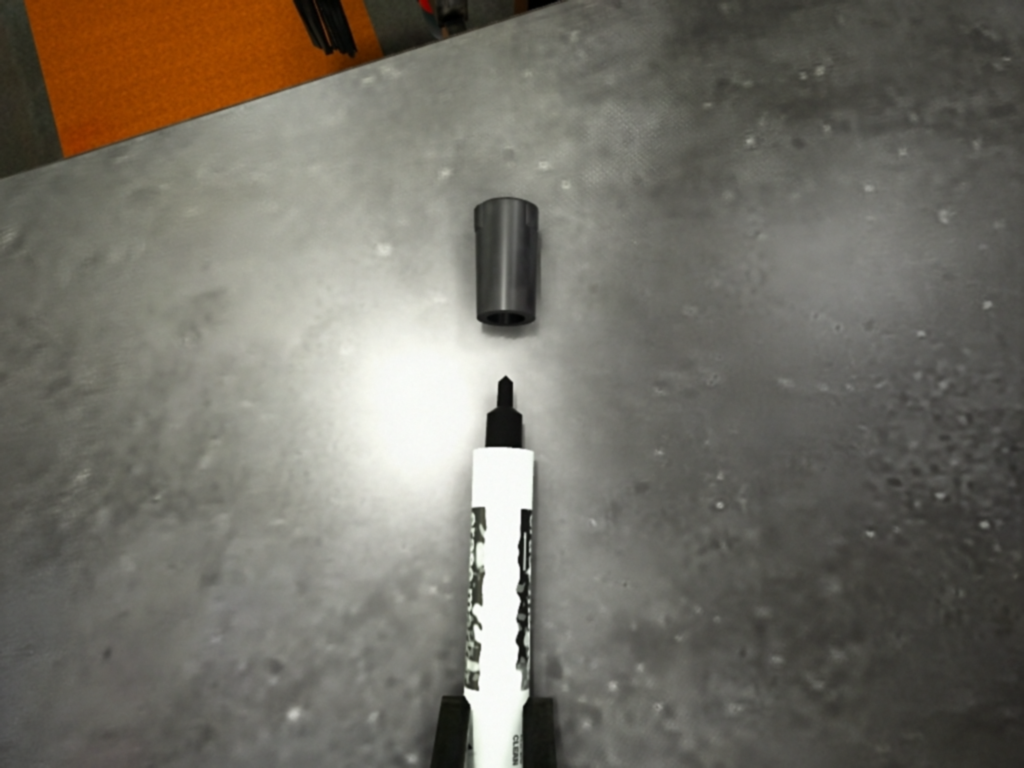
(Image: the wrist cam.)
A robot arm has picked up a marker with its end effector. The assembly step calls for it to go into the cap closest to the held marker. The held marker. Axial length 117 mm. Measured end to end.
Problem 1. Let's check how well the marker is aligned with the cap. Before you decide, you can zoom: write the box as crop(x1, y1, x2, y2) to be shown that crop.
crop(360, 250, 580, 470)
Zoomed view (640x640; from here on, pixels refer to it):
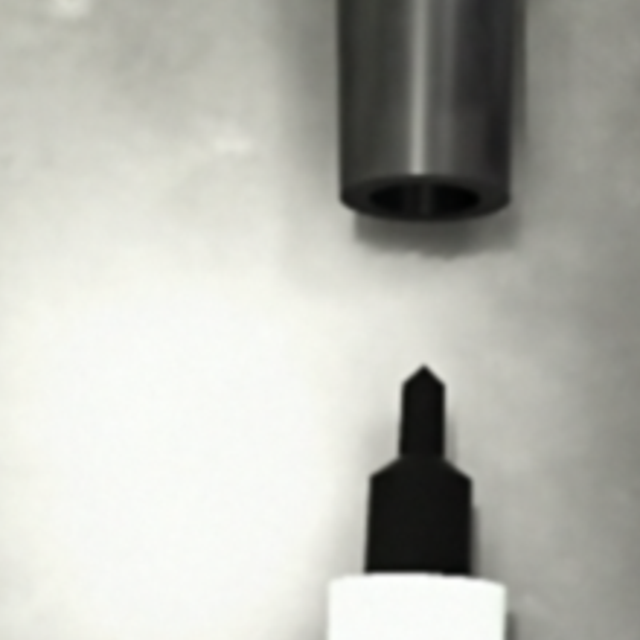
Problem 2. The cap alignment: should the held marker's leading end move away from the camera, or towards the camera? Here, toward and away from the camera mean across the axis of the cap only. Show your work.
Leading end at [424, 364], cap at [424, 199]
Gap along the axis ≈ 15.5 mm
Pushed straight in, it lands at [425, 203]
Its miss has a component of 4.7 px away from the camera
Scale that way ≈ 2.93 px/mm
Offset = 4.7 / 2.93 = 1.6 mm
=> Towards
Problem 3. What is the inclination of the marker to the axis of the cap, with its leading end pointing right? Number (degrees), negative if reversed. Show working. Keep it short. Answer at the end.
Leading end at [424, 364]
20 mm back along its center line: [417, 576]
If it were straight, that would be at [422, 578]
The difference has a component of 4.3 px left
At about 10.94 px/mm, that's 4.3 / 10.94 = 0.4 mm
Its tail end leans asin(0.4 / 20) = 1° that way, so its leading end points right
=> 1
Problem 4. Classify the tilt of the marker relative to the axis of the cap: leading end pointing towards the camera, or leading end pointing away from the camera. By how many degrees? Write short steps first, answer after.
If it were straight, the marker would be seen about 79° from end-on
It's seen about 76° from end-on
Its tail end leans 79 - 76 = 3° towards the camera, so its leading end points away from the camera
=> Away, 3°
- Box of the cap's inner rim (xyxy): [369, 183, 480, 214]
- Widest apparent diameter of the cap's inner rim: 112 px
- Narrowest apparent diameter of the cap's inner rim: 31 px
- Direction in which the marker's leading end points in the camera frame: [0.03, -0.97, 0.24]
